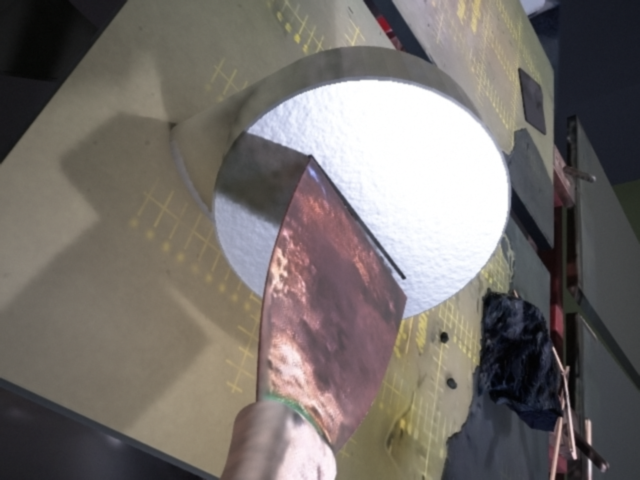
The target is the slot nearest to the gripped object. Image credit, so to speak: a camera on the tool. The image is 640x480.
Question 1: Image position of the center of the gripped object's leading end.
(361, 231)
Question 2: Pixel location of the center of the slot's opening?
(361, 222)
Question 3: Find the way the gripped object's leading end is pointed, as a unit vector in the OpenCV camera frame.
[0.25, -0.55, 0.80]
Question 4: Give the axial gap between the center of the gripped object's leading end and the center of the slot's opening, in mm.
7.0
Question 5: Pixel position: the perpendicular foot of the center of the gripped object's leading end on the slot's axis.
(362, 231)
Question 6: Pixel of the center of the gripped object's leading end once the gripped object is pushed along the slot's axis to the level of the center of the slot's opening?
(360, 222)
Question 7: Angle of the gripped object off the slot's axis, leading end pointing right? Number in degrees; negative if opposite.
15
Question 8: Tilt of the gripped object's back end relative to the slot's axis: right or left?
left
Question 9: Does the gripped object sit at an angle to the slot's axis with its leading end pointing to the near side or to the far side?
far side
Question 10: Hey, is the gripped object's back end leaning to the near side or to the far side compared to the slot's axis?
near side
